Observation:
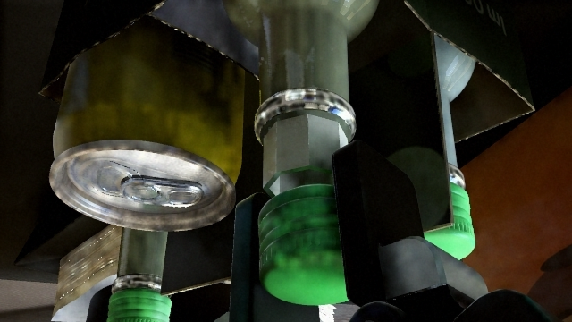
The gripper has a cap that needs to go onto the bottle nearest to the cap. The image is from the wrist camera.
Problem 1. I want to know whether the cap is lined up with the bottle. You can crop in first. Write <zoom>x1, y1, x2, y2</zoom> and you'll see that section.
<zoom>220, 130, 410, 320</zoom>
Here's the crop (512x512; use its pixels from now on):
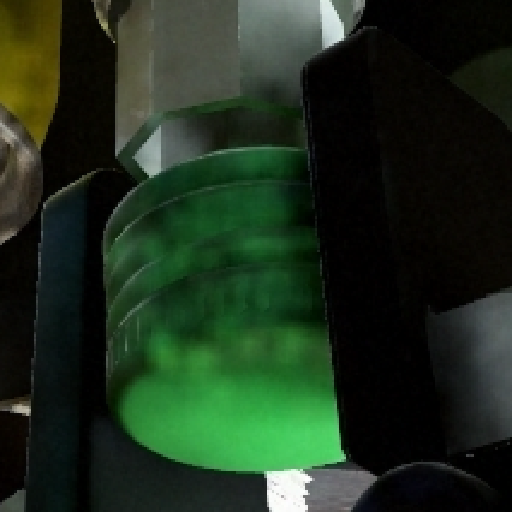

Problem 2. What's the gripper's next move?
Tilt the cap's rear end 6° to the far side, pivoting on its leading end. Shift the cap 1.6 mm left and 1.5 mm to the far side. Then guide it straight on.
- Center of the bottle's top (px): (235, 158)
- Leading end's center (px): (256, 223)
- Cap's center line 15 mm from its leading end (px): (266, 385)
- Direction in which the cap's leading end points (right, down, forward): [-0.02, -0.79, 0.61]
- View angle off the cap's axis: 57°
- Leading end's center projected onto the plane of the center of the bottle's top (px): (254, 149)
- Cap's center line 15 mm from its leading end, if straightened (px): (263, 394)
